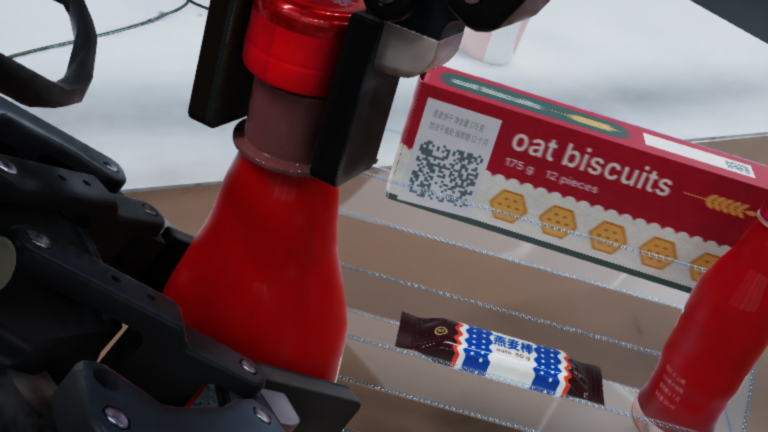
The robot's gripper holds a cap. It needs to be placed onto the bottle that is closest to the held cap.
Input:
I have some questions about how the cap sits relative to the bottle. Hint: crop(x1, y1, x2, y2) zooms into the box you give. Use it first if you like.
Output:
crop(180, 0, 400, 220)
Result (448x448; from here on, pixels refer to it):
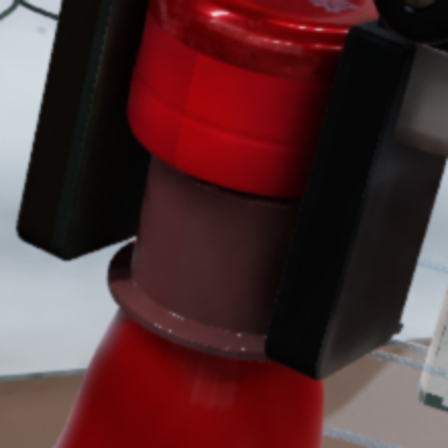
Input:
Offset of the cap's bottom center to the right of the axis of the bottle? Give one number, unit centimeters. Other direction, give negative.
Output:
-0.1
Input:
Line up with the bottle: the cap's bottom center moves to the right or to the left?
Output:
Right
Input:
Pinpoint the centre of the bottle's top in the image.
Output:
[257, 157]
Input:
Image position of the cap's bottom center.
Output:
[249, 141]
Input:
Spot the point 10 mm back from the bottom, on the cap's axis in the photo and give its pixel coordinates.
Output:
[266, 59]
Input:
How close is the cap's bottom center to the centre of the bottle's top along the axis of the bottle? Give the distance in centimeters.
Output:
0.2 cm
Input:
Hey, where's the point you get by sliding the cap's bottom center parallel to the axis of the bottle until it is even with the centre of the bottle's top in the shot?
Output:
[245, 158]
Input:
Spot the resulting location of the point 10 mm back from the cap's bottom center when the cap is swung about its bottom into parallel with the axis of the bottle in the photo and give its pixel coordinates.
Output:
[266, 59]
